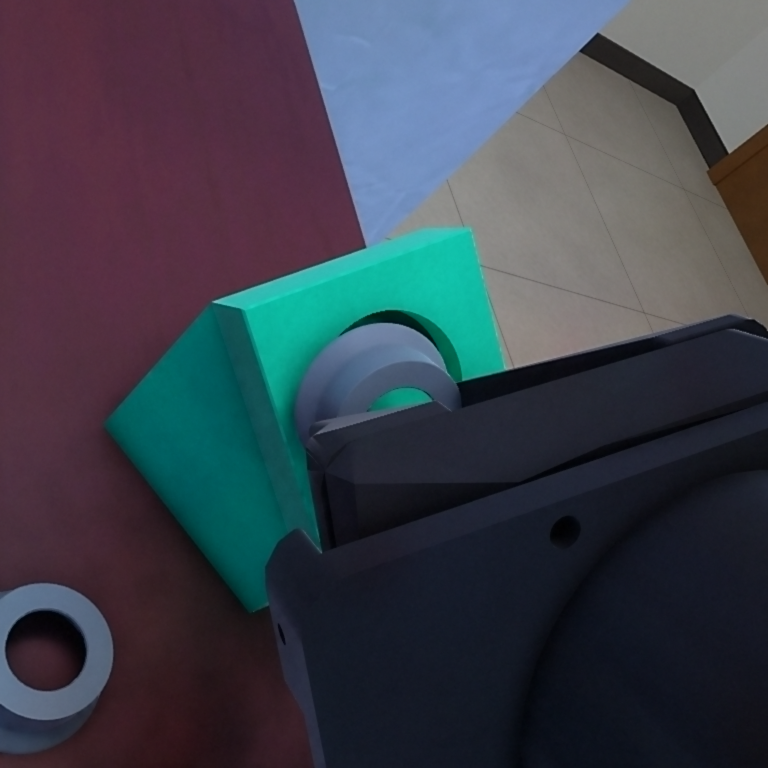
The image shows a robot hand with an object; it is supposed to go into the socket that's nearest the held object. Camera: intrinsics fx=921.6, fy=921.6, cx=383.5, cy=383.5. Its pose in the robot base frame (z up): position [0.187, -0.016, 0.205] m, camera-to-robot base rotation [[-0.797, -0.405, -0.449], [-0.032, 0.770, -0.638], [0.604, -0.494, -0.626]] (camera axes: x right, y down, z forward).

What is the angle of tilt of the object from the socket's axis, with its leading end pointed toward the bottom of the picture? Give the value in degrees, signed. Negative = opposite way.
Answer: -12

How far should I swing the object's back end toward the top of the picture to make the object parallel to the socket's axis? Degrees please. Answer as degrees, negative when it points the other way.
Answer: 12

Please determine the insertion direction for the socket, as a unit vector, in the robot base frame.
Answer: [0.00, -0.66, -0.75]

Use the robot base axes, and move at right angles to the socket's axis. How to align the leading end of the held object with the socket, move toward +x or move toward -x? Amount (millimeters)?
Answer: 6.5 mm -x

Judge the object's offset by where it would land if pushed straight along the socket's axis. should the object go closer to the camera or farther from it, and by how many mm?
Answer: farther from the camera, 7.0 mm

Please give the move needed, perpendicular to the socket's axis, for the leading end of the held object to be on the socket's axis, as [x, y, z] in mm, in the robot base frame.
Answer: [-6.5, -3.5, 3.1]

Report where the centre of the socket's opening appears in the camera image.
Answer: (392, 391)

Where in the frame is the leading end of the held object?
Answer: (373, 401)

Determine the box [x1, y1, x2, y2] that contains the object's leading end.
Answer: [294, 322, 447, 477]

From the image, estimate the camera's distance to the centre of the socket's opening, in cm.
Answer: 22.0 cm

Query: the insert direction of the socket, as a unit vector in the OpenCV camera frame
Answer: [-0.43, -0.14, 0.89]

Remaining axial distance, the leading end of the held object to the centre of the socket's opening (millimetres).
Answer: 6.3 mm

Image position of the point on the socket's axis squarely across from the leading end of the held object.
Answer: (403, 395)

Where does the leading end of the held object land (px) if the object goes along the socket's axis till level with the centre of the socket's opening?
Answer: (361, 397)
